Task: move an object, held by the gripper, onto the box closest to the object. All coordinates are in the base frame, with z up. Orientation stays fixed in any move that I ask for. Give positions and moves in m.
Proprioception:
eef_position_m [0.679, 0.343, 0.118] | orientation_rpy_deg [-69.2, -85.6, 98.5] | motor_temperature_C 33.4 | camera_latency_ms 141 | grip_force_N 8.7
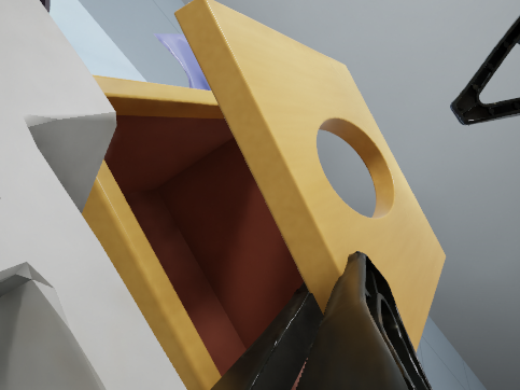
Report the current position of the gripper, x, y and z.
[0.679, 0.343, 0.118]
